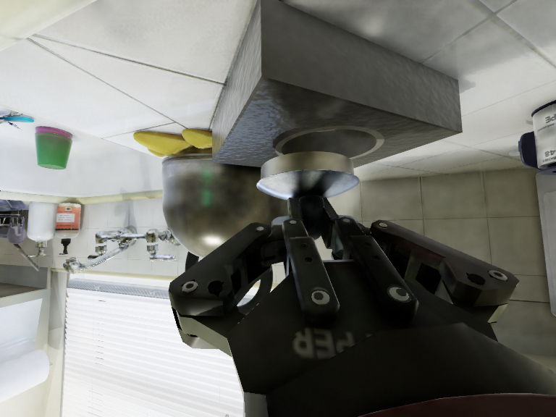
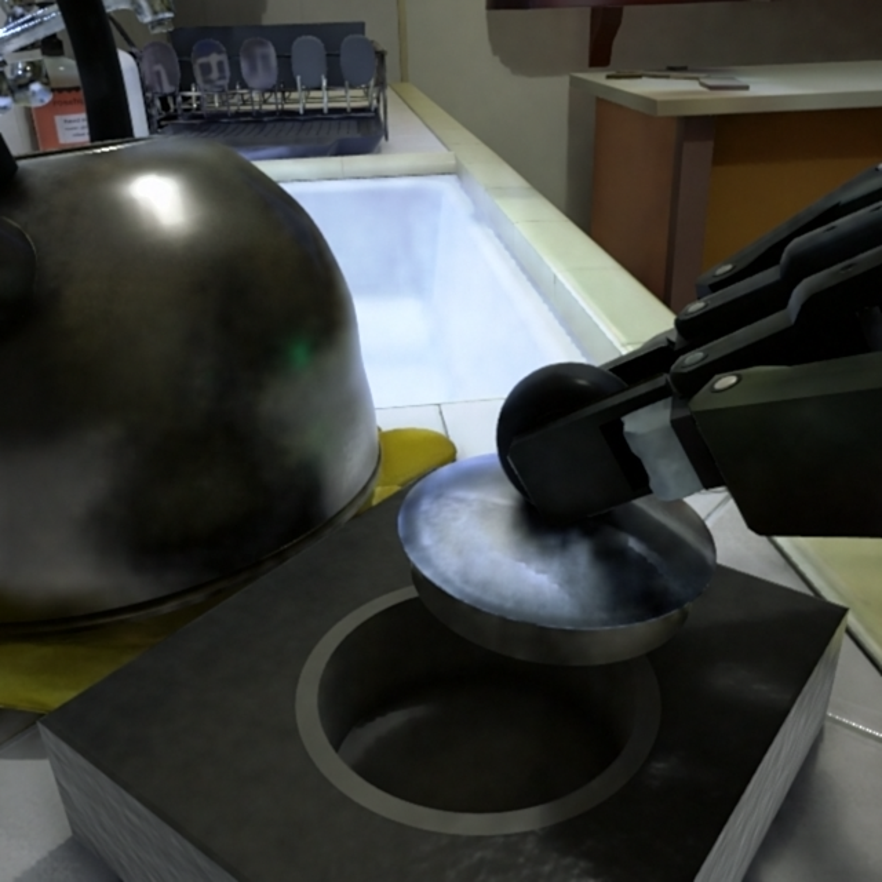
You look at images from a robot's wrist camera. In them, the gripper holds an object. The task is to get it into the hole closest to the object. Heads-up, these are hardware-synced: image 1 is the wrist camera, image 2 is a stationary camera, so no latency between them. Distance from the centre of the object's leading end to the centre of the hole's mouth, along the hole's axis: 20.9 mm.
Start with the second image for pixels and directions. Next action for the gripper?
Tilt the object's back end 4.6° to the left, pivoting on its leading end. Move the object 17.4 mm to the left and 17.3 mm toward the viewer. Then slide it straight in.
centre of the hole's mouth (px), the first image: (326, 148)
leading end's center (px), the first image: (306, 169)
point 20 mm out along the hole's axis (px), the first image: (327, 172)
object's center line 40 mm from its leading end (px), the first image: (307, 222)
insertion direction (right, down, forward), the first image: [-0.02, -1.00, 0.08]
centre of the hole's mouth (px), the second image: (476, 682)
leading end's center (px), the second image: (549, 570)
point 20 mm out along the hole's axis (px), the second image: (475, 615)
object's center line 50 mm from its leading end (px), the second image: (573, 382)
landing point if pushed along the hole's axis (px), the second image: (547, 637)
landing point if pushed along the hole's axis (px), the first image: (305, 142)

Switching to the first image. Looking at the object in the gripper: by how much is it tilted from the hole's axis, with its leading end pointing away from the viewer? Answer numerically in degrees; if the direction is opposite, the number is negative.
4.6

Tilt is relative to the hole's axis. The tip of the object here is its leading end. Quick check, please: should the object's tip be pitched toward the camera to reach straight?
Yes
